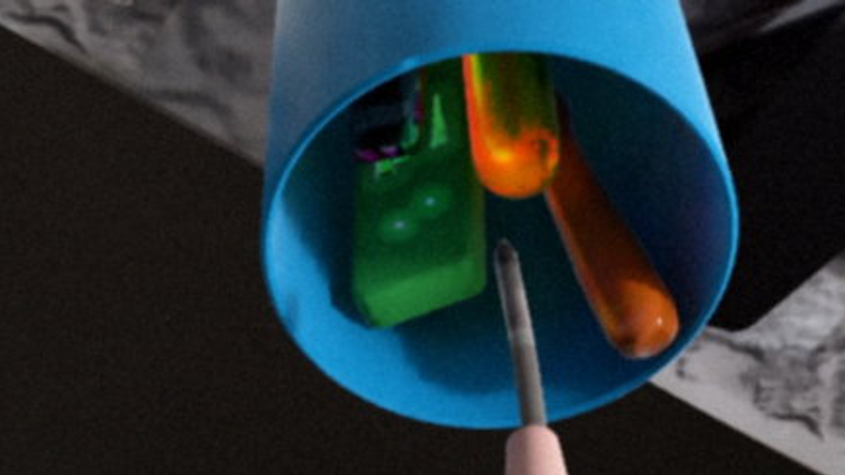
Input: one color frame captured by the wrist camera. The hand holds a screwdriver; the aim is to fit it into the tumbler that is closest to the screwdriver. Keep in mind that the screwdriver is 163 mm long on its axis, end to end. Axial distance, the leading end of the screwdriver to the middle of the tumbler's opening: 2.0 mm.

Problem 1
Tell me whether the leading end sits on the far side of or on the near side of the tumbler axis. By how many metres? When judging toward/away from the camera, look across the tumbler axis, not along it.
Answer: near side, 0.0040 m
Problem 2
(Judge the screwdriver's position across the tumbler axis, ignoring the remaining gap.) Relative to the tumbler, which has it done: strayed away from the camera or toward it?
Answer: toward
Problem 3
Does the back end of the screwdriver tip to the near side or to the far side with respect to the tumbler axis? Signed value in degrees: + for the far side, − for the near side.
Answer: -1
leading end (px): [503, 242]
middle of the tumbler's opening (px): [500, 253]
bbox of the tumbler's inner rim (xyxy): [272, 54, 727, 422]
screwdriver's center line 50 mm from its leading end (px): [522, 432]
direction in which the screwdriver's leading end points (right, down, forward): [-0.05, -0.71, 0.71]
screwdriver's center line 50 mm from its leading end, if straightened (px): [523, 437]
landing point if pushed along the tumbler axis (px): [502, 235]
